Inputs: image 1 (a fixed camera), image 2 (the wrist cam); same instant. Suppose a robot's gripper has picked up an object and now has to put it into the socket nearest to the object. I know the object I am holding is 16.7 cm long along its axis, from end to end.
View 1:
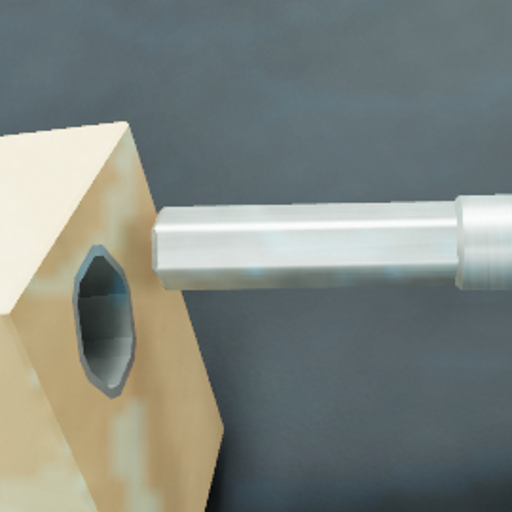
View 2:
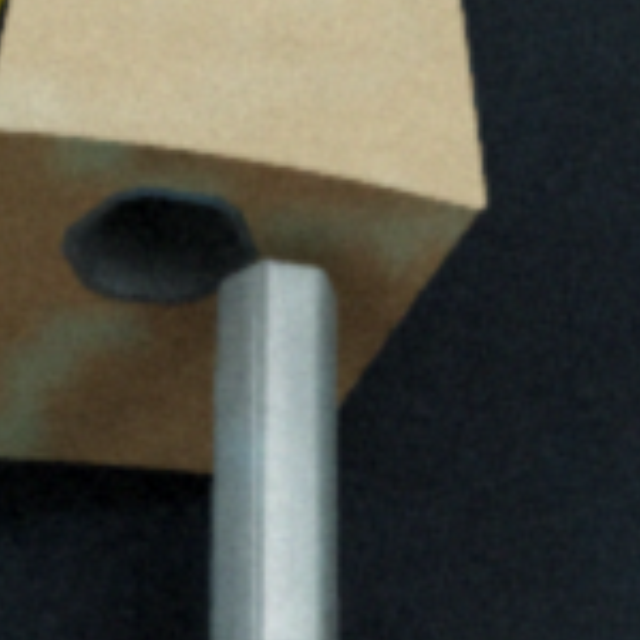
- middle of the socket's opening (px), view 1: x=106, y=321
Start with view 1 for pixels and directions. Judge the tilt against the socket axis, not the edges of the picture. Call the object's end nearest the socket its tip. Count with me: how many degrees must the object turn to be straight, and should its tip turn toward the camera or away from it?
4 degrees, away from the camera.
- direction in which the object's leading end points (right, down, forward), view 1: [-1.00, 0.02, 0.00]
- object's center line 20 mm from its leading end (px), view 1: x=317, y=245
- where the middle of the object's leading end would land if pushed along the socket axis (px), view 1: x=122, y=252
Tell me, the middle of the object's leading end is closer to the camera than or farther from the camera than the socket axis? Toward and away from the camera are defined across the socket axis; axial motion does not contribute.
farther
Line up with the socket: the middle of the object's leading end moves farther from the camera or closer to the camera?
closer
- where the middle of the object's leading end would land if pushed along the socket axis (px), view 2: x=277, y=245
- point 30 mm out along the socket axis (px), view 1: x=355, y=295
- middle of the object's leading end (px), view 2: x=277, y=284
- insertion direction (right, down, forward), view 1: [-0.99, 0.11, 0.08]
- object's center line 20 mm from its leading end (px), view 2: x=275, y=473
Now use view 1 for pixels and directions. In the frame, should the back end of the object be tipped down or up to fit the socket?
up
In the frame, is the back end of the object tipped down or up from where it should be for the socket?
down
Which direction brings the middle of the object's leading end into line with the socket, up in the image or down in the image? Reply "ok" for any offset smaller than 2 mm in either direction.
down
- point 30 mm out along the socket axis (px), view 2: x=148, y=517
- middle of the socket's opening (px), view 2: x=159, y=249
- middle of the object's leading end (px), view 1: x=160, y=248
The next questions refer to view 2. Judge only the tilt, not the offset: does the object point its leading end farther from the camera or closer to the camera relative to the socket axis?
closer
